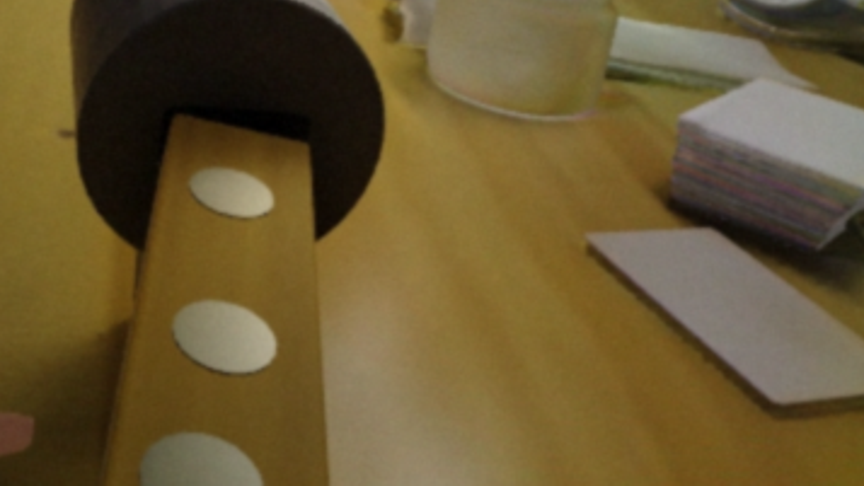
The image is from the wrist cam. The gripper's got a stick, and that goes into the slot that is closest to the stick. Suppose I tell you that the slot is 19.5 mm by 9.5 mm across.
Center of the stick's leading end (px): (235,151)
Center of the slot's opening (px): (234,141)
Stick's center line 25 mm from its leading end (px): (227,265)
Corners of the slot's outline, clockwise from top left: (165,103), (312,113), (300,177), (156,169)
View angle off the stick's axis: 29°
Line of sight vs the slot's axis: 29°
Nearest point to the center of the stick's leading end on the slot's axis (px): (237,149)
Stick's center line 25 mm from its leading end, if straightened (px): (273,259)
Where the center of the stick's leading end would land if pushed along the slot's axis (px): (233,143)

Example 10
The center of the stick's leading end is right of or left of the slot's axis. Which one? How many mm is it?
0 mm

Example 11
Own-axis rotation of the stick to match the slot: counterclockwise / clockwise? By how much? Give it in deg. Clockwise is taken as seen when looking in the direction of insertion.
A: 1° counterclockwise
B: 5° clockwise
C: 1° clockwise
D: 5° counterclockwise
D

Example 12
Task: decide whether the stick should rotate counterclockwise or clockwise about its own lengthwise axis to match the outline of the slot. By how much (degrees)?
5° counterclockwise

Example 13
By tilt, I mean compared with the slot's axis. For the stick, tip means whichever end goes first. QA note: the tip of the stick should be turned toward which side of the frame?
Left

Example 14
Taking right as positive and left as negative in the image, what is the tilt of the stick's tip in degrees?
11°

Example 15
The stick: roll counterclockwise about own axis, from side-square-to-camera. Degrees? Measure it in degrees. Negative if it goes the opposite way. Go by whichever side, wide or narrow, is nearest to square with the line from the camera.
-10
